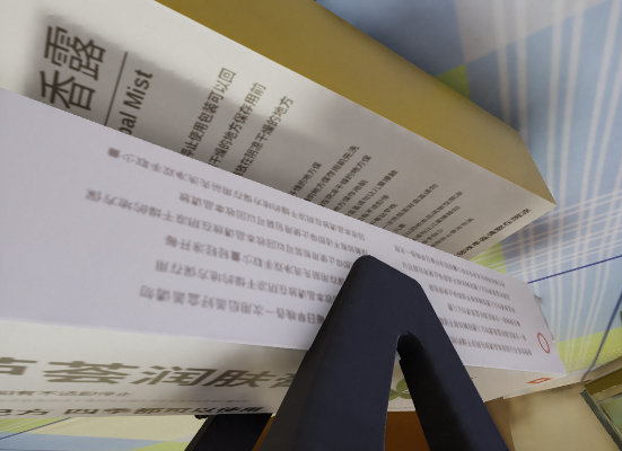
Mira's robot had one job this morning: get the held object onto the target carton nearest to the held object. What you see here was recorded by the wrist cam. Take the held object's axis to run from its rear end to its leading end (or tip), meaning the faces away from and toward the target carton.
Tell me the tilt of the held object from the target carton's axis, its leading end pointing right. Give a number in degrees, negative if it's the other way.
-1
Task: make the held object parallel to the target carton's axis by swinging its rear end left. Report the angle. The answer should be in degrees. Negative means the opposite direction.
1
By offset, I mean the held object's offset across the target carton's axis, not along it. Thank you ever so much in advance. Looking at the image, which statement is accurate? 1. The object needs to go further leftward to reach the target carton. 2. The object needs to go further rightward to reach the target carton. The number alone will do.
1
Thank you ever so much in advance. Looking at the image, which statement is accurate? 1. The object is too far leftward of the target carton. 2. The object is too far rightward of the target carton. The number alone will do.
2
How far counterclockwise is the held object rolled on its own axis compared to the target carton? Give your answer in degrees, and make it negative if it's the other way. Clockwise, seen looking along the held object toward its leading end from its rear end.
-4
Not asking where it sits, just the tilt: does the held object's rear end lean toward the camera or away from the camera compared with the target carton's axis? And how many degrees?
0 deg
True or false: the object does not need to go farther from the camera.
True
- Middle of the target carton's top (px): (294, 197)
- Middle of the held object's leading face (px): (318, 264)
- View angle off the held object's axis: 61 deg
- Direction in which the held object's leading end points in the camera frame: [-0.16, -0.82, 0.56]
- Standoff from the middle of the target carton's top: 17.3 mm
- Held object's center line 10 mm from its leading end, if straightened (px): (323, 306)
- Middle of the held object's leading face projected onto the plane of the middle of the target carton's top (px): (312, 204)
